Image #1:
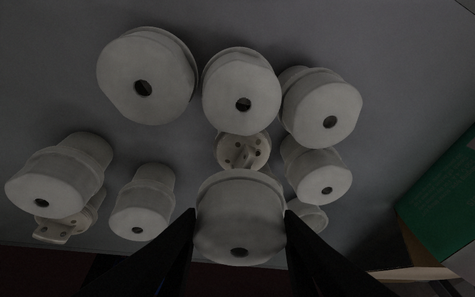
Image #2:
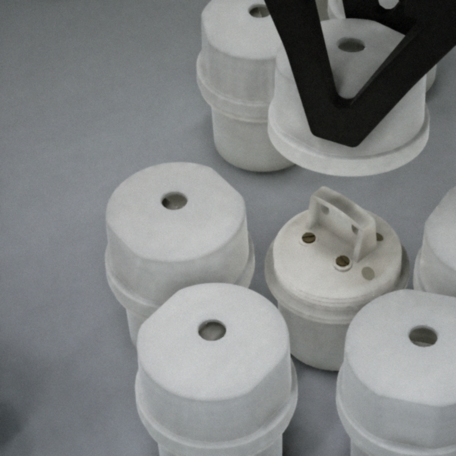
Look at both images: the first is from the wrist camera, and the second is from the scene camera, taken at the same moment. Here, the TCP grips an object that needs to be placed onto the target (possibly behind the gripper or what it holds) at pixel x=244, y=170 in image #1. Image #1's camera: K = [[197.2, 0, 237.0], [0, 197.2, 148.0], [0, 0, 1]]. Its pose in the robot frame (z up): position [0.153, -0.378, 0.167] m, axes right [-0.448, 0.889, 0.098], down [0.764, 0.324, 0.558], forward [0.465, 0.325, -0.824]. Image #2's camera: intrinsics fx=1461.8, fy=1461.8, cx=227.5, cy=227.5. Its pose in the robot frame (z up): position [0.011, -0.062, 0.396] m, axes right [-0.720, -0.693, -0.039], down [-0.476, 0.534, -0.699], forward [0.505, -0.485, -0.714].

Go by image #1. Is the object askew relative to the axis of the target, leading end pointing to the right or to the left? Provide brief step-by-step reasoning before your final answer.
Leading end at (240, 200)
30 mm back along its center line: (239, 250)
If it were straight, that would be at (246, 249)
The difference has a component of 7.8 px to the left
At about 2.12 px/mm, that's 7.8 / 2.12 = 3.7 mm
Its back end leans asin(3.7 / 30) = 7° that way, so its leading end points to the right
Answer: Right
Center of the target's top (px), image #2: (342, 202)
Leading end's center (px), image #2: (348, 129)
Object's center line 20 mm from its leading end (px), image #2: (350, 75)
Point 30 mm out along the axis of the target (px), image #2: (344, 134)
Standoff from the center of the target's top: 26.8 mm
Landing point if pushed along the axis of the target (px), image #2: (346, 190)
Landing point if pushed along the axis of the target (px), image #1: (235, 171)
